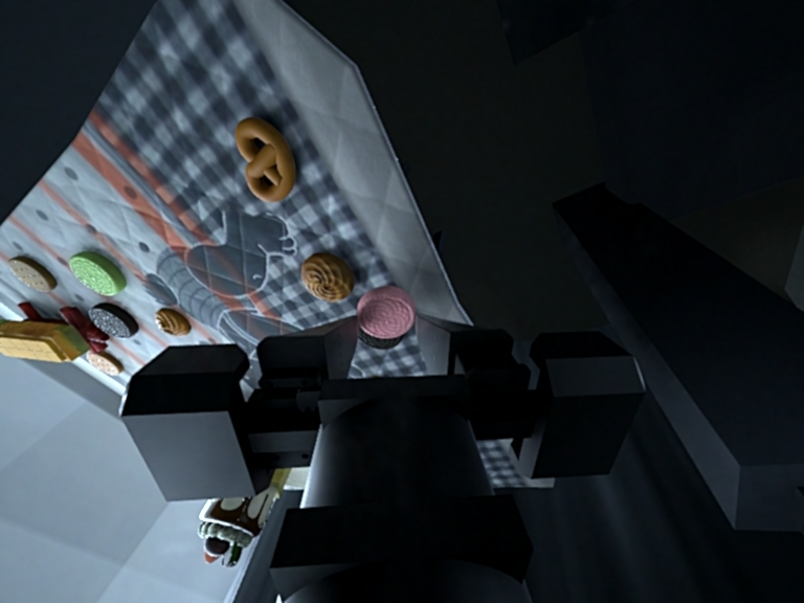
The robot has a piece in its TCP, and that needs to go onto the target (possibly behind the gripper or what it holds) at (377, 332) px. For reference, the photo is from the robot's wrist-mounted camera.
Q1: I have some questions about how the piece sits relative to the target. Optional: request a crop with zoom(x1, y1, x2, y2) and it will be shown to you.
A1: zoom(290, 180, 500, 390)
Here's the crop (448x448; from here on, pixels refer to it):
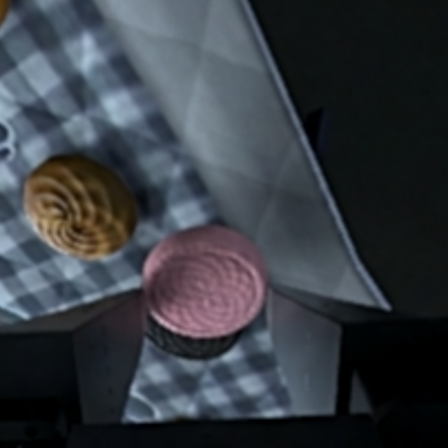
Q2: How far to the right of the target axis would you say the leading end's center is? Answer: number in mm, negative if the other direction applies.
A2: 0.4
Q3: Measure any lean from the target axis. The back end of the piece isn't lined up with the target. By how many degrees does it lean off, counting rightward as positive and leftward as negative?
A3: +14°
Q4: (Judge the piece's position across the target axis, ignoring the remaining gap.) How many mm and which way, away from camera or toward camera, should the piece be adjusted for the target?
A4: 32.7 mm away from the camera.
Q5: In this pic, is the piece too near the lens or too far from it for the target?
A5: Too near
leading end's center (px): (205, 273)
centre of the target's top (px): (185, 324)
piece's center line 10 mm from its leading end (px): (206, 293)
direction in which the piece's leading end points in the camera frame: [-0.06, -0.60, 0.80]
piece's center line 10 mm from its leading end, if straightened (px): (198, 293)
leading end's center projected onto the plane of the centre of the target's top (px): (211, 259)
